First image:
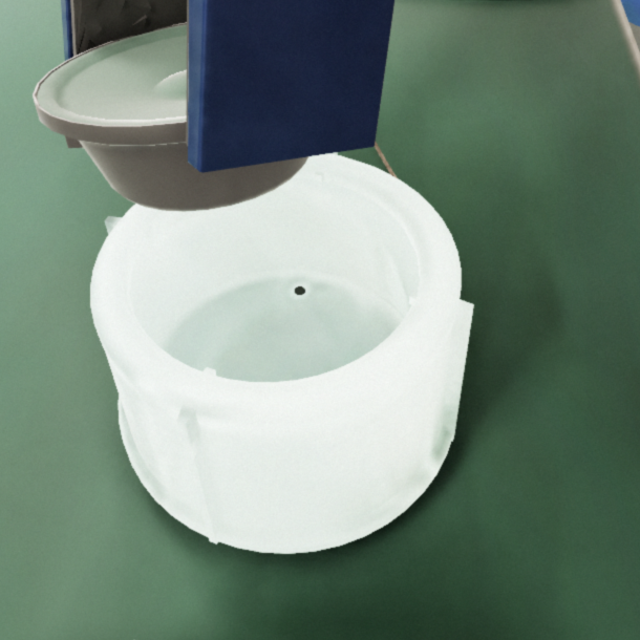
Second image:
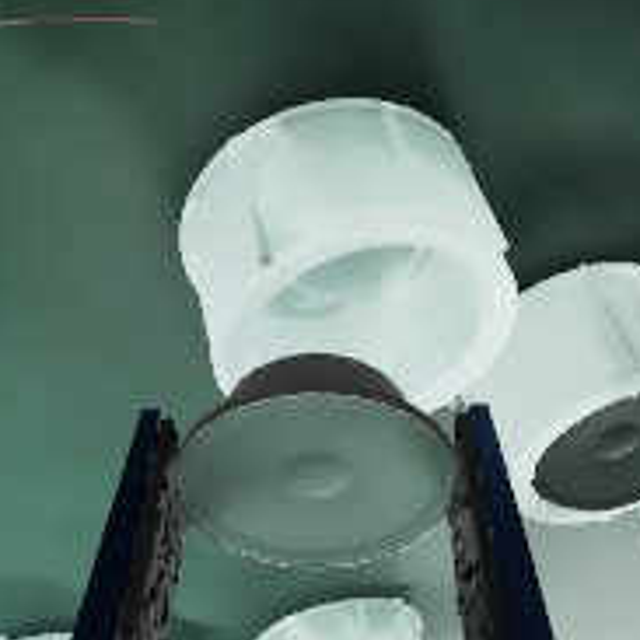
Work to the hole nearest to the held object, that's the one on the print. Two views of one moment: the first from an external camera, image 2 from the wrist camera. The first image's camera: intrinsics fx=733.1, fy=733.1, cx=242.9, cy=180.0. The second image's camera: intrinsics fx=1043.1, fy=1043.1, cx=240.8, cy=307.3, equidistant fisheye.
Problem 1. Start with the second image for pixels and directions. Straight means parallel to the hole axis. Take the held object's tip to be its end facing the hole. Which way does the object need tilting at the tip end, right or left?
Left
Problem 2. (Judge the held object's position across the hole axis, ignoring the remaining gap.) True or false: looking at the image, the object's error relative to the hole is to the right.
False
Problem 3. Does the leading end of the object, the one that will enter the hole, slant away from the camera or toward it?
away
